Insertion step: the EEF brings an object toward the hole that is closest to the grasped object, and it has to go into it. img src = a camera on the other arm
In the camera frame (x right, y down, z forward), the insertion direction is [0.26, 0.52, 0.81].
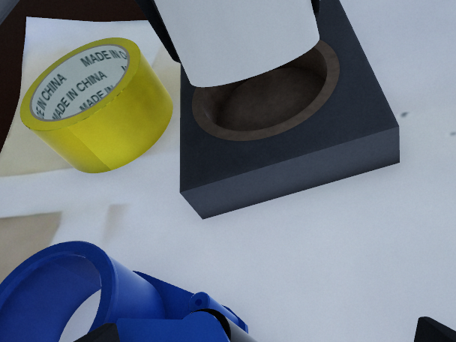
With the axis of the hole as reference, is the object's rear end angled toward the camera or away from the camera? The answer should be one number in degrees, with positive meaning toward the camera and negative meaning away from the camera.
-21
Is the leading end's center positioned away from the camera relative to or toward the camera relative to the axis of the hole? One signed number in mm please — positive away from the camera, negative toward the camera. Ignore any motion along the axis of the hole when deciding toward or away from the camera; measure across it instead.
1
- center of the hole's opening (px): [262, 82]
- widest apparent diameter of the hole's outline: 131 px
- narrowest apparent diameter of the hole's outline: 81 px
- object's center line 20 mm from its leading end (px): [241, 22]
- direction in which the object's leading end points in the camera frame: [0.29, 0.78, 0.56]
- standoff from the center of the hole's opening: 17 mm
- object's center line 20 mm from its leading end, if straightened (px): [241, 27]
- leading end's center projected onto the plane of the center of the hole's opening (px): [262, 81]
